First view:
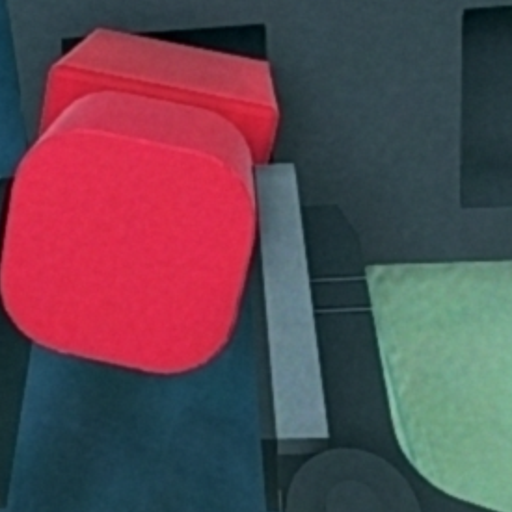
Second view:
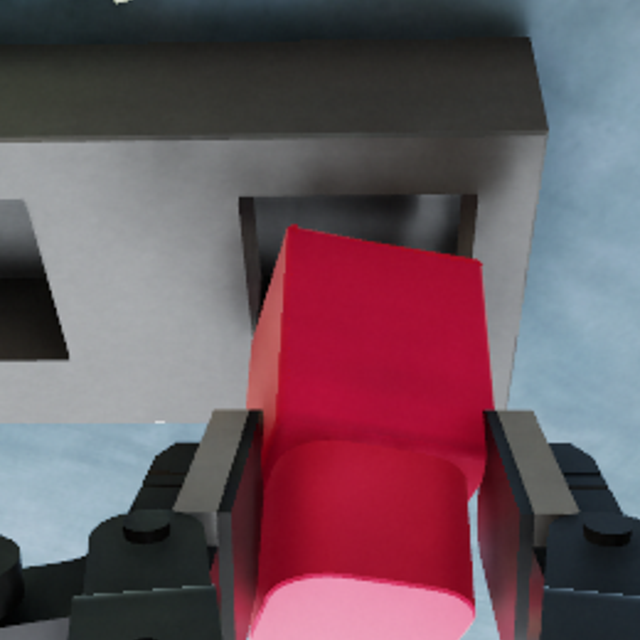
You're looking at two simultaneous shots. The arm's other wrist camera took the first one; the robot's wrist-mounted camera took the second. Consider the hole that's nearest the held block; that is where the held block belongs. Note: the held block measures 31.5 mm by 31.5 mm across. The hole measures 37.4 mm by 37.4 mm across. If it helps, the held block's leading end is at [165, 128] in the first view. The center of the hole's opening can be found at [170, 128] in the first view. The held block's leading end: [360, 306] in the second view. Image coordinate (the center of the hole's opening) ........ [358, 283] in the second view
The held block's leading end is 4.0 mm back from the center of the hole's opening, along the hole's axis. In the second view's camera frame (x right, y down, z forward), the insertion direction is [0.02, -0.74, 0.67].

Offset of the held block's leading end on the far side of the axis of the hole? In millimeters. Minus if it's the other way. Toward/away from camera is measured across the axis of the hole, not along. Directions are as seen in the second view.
2
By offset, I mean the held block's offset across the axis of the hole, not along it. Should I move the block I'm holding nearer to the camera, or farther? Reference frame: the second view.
I should move it nearer.
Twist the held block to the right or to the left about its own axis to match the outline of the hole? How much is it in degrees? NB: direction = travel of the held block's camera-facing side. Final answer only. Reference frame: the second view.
15.5° left
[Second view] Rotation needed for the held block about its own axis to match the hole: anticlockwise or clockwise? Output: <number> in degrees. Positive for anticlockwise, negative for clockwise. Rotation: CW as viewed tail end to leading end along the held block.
15.5
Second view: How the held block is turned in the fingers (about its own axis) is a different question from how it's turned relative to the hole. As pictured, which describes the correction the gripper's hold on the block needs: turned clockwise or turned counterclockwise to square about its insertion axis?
It needs to be turned counterclockwise.
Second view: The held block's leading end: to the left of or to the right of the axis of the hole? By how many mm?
0 mm
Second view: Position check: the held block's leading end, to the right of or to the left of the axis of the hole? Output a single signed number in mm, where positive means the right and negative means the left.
0
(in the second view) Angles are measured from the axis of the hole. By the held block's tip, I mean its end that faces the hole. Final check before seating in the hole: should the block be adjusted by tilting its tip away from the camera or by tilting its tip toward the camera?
It should be adjusted by tilting its tip 3.6° away from the camera.
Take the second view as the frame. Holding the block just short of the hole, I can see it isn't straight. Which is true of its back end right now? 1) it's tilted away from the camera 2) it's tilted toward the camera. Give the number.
1
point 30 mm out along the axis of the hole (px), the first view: [154, 190]
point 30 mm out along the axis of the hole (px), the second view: [359, 421]
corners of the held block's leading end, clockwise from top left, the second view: [288, 221], [484, 259], [422, 378], [249, 348]
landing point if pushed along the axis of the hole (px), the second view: [360, 289]
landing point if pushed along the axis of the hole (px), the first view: [167, 121]
